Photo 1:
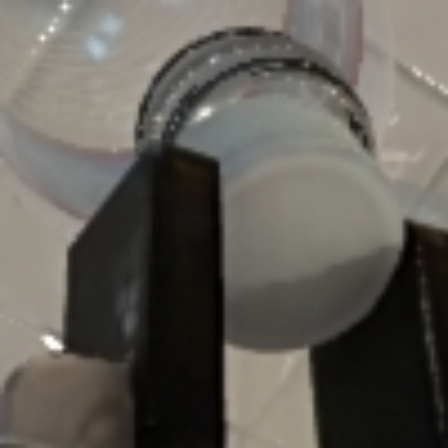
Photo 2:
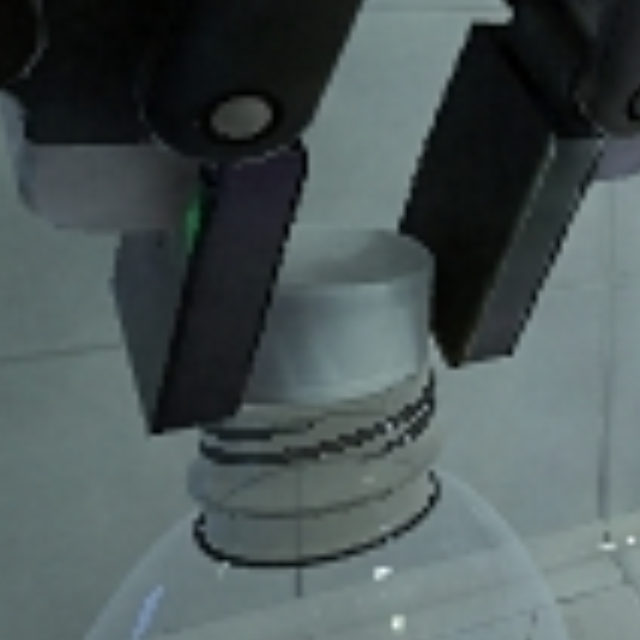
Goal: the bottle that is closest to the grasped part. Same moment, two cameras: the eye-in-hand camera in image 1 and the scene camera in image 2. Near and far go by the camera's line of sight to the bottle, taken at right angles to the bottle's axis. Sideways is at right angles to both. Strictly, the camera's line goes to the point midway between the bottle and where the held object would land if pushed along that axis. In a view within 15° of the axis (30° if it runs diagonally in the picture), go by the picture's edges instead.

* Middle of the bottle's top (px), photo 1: (279, 176)
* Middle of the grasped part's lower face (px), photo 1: (258, 202)
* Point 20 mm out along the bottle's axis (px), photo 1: (336, 242)
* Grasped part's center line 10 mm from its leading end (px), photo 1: (285, 242)
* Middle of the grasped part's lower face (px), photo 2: (308, 358)
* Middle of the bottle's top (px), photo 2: (321, 370)
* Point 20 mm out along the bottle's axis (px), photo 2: (320, 207)
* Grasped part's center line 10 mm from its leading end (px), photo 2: (314, 275)
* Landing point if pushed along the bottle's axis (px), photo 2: (308, 383)
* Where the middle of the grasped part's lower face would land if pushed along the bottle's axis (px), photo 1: (251, 192)

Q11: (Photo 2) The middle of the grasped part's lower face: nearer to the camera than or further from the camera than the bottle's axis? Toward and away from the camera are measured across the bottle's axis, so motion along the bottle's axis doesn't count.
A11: Nearer

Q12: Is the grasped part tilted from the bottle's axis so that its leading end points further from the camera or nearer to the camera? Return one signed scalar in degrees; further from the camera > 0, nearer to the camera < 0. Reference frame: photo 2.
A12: 3

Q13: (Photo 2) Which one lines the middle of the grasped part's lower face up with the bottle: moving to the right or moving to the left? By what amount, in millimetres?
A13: Right, 1.3 mm

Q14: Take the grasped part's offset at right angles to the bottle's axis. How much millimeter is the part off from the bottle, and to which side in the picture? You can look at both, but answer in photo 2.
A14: 1.3 mm to the left

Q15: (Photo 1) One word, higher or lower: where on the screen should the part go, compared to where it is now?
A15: higher
